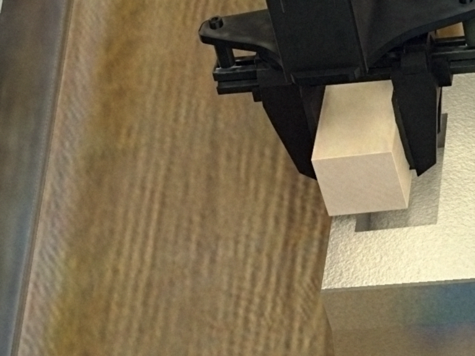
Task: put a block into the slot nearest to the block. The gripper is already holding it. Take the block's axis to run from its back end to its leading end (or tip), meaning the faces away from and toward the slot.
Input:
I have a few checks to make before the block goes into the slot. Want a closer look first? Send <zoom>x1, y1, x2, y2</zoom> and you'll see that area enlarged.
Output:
<zoom>205, 20, 475, 290</zoom>
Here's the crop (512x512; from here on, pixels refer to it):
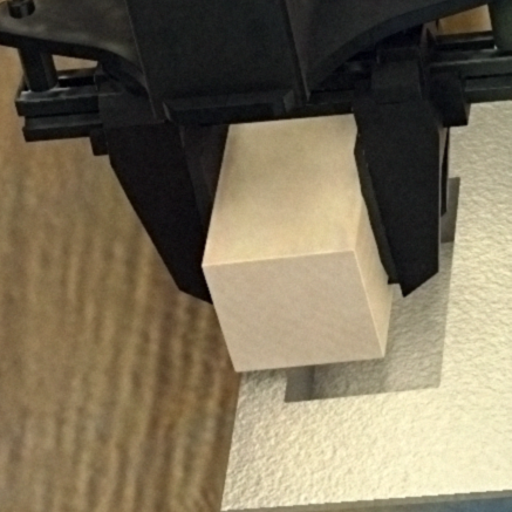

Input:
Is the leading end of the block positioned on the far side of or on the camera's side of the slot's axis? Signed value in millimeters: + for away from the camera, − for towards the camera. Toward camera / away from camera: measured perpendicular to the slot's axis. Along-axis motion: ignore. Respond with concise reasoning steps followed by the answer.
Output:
Leading end at (326, 261), slot at (374, 286)
Gap along the axis ≈ 5.8 mm
Pushed straight in, it lands at (331, 283)
Its miss has a component of 14.5 px away from the camera
Scale that way ≈ 3.24 px/mm
Offset = 14.5 / 3.24 = 4.5 mm
=> +4.5

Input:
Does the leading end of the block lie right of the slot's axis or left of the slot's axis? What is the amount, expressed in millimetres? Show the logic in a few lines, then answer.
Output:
Leading end at (326, 261), slot at (374, 286)
Gap along the axis ≈ 5.8 mm
Pushed straight in, it lands at (331, 283)
Its miss has a component of 40.2 px left
Scale that way ≈ 5.0 px/mm
Offset = 40.2 / 5.0 = 8.0 mm
=> 8.0 mm left

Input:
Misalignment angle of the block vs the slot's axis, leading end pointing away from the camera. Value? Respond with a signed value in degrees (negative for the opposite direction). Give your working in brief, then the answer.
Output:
If it were straight, the block would be seen about 50° from end-on
It's seen about 50° from end-on
Its back end leans 50 - 50 = 0°
=> 0

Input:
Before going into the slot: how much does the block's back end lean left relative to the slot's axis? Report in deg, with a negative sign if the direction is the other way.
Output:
0

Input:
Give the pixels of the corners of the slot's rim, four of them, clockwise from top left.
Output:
(314, 191), (460, 176), (439, 390), (283, 403)

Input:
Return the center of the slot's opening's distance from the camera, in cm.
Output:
69.5 cm

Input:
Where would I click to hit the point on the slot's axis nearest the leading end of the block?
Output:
(368, 265)
